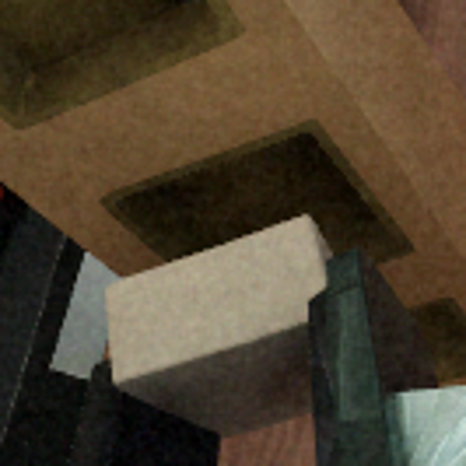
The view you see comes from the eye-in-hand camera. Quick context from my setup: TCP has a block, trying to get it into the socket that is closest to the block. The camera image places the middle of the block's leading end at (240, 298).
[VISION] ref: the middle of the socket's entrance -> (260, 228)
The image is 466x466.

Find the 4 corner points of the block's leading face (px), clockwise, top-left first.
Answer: (96, 284), (308, 210), (364, 306), (187, 364)
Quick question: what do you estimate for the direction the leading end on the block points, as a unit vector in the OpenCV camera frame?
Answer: [-0.16, -0.64, 0.75]
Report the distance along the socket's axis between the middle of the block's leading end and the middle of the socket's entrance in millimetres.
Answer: 13.2 mm
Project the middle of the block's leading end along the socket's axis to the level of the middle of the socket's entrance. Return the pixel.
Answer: (243, 223)
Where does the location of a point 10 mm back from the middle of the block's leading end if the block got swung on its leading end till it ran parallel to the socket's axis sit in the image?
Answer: (237, 361)
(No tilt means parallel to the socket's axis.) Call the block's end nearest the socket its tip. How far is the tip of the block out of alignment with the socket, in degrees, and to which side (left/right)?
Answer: 11 degrees, left
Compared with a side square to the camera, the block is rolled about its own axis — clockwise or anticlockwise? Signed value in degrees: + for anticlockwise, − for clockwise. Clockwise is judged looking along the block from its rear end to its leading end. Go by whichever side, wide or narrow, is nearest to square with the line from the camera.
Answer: 16
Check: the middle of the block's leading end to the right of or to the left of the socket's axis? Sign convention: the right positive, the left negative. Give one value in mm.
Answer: -2.6
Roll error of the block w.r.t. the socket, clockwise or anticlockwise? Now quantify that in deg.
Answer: 10° clockwise
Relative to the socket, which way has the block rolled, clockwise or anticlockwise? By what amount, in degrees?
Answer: 10° clockwise
